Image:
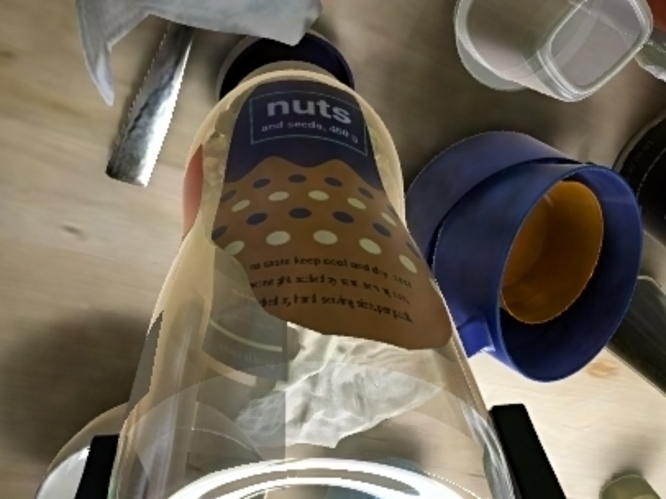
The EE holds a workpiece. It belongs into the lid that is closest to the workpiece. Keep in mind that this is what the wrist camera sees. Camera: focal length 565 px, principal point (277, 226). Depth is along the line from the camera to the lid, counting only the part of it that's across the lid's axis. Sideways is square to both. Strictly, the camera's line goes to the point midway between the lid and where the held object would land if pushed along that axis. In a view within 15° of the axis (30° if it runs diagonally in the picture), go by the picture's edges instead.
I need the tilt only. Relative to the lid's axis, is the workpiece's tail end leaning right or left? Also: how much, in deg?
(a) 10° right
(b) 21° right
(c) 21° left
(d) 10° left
d
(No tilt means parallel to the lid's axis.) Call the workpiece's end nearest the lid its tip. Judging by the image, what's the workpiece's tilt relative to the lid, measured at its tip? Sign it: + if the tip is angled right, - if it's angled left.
10°
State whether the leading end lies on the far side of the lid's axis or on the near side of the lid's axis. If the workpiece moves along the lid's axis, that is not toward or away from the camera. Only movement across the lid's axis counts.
far side
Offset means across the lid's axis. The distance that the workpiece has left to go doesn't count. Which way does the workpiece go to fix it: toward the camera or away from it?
Toward the camera, 6.3 mm.
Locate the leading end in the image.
(289, 123)
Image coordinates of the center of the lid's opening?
(288, 102)
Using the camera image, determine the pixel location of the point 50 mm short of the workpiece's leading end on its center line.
(291, 174)
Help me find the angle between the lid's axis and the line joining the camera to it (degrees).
23°
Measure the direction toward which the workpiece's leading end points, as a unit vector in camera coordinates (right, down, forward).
[0.00, -0.56, 0.83]
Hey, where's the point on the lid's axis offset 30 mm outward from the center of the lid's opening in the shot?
(302, 126)
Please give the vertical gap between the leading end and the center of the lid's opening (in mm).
7.6 mm
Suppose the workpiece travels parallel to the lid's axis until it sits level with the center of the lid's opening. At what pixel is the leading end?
(286, 118)
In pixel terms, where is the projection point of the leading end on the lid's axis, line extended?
(291, 108)
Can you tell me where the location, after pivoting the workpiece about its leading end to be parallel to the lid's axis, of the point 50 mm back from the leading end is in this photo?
(314, 170)
